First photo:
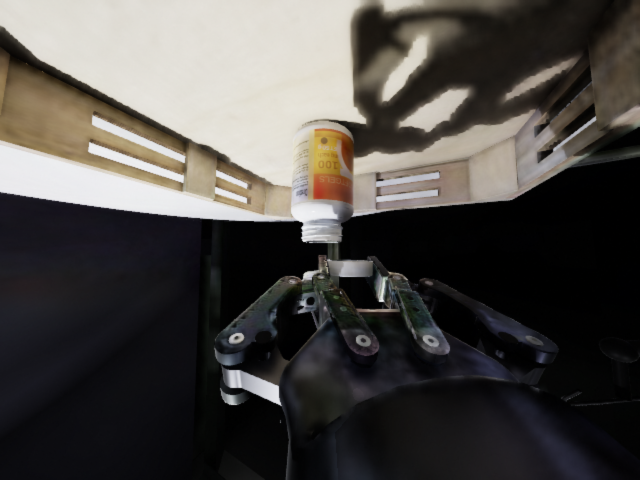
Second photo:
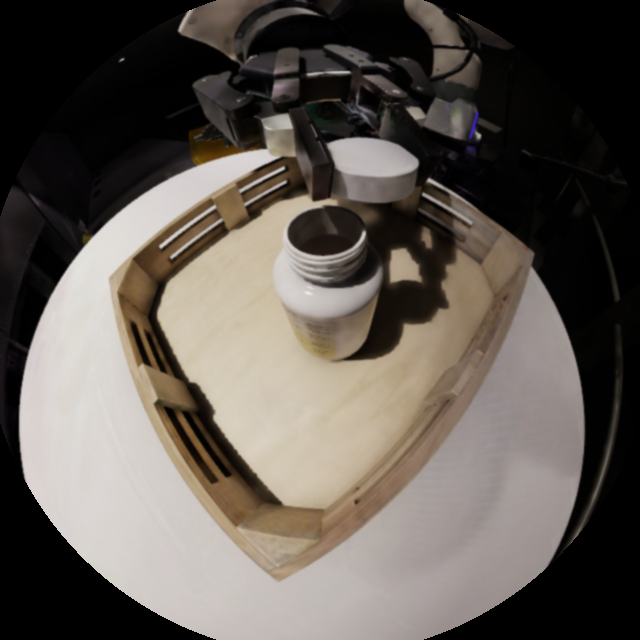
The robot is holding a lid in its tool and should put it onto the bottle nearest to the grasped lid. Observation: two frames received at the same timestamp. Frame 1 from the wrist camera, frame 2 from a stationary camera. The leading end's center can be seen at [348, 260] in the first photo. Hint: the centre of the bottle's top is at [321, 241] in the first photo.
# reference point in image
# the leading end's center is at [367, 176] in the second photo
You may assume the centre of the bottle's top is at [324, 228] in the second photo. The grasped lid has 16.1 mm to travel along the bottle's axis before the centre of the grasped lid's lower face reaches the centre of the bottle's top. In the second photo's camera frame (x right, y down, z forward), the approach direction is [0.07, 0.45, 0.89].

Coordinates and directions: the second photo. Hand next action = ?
Shift the lid 17.4 mm left and 16.6 mm toward the camera. Then guide it straight on.
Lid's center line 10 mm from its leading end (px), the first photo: [348, 272]
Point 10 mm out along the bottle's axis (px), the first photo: [321, 252]
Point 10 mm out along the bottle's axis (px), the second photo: [323, 209]
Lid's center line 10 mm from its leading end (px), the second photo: [368, 156]
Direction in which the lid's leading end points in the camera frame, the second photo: [0.08, 0.43, 0.90]
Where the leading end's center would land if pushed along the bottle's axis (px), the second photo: [365, 206]
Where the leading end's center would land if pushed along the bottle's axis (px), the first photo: [348, 241]
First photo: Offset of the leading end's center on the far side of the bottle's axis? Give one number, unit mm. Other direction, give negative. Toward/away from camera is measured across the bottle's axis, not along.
-6.8
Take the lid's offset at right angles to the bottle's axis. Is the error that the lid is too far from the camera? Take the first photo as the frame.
No
